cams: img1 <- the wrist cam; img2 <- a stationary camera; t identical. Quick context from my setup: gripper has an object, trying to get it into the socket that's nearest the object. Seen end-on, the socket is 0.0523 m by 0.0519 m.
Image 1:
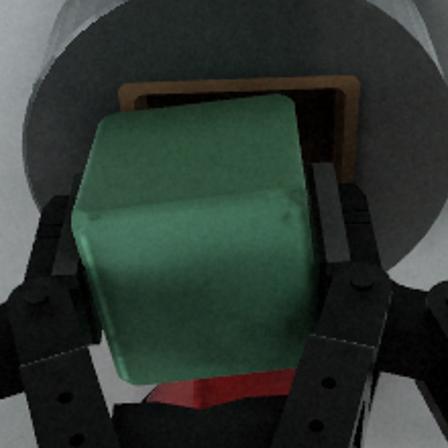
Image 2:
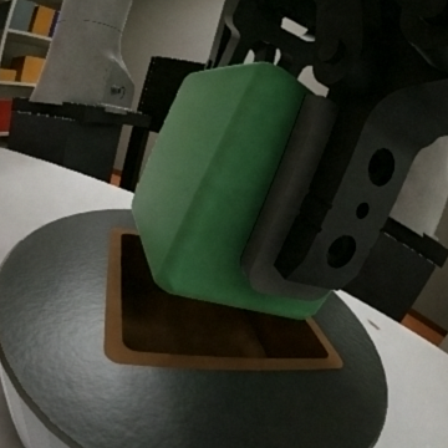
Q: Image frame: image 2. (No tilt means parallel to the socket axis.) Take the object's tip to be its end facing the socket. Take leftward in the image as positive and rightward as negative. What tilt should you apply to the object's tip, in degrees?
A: -7°
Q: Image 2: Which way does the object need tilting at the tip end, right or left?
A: Right
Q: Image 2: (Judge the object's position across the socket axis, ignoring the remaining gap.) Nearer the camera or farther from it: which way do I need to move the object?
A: Nearer the camera.
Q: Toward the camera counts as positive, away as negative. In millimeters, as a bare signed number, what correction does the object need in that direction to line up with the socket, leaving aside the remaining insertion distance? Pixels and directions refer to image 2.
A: 8.1
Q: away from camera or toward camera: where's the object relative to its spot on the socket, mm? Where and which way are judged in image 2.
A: away from camera, 8.1 mm
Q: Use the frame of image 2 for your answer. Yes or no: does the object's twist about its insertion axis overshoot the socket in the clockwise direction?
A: No
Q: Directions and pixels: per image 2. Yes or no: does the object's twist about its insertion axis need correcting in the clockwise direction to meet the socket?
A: Yes
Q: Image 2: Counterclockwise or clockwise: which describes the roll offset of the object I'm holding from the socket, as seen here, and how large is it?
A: Counterclockwise, 5°.
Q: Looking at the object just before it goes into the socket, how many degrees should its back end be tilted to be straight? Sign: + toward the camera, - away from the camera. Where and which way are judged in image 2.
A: +4°
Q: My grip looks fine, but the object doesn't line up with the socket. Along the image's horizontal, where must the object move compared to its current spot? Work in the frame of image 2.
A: To the right of it.
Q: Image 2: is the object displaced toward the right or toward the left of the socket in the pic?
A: toward the left
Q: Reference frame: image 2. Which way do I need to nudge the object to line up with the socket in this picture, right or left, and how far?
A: Right, 3.4 mm
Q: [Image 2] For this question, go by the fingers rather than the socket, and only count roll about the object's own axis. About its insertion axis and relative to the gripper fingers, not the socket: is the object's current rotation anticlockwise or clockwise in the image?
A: anticlockwise
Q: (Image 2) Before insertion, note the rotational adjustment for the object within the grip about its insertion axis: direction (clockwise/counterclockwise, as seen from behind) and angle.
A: Clockwise, 6°
